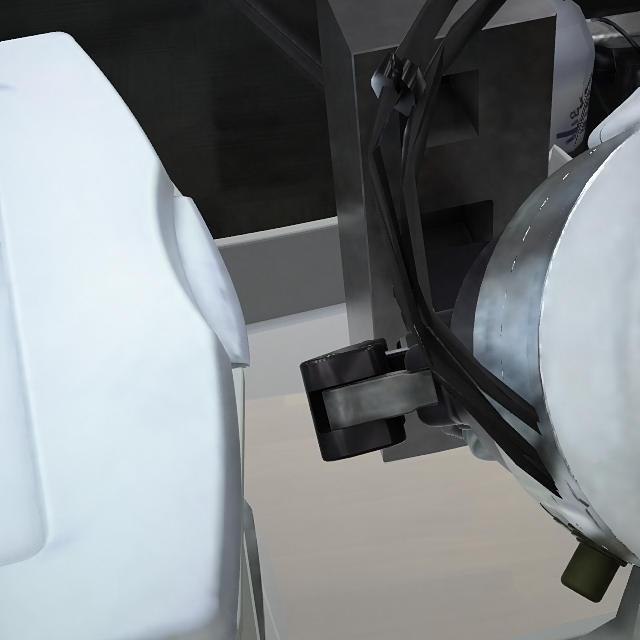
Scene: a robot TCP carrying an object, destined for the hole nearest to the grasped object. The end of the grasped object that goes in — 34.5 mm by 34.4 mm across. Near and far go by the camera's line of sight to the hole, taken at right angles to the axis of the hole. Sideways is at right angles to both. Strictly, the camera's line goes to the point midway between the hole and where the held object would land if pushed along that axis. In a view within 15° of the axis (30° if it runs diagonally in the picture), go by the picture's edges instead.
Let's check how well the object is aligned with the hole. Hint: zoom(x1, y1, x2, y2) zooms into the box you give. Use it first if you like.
zoom(300, 140, 510, 350)
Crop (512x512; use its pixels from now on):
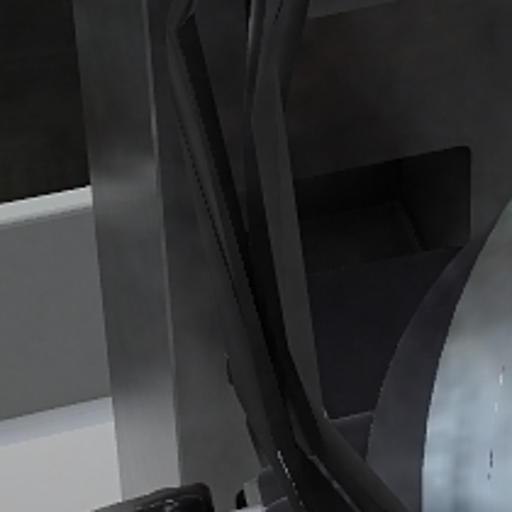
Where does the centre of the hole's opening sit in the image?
[346, 268]
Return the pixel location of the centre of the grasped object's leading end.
[361, 332]
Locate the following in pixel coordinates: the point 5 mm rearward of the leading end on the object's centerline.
[372, 358]
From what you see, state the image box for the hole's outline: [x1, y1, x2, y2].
[216, 143, 471, 388]
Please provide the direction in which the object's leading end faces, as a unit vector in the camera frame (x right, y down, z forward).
[-0.25, -0.78, 0.58]
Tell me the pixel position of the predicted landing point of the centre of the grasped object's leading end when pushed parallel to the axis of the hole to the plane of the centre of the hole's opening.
[349, 305]
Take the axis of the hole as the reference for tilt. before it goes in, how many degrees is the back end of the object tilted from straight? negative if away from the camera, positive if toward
-10°
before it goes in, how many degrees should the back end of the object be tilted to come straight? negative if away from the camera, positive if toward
+10°
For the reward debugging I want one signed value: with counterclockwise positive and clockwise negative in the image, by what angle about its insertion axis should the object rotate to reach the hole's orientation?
3°
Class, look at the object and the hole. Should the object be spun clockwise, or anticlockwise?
anticlockwise
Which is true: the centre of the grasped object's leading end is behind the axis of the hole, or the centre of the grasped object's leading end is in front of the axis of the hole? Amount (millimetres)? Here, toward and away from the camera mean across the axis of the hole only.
Behind, 7 mm
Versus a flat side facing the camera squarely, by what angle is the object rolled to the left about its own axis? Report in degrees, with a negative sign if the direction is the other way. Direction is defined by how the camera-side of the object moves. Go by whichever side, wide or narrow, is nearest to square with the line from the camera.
-19
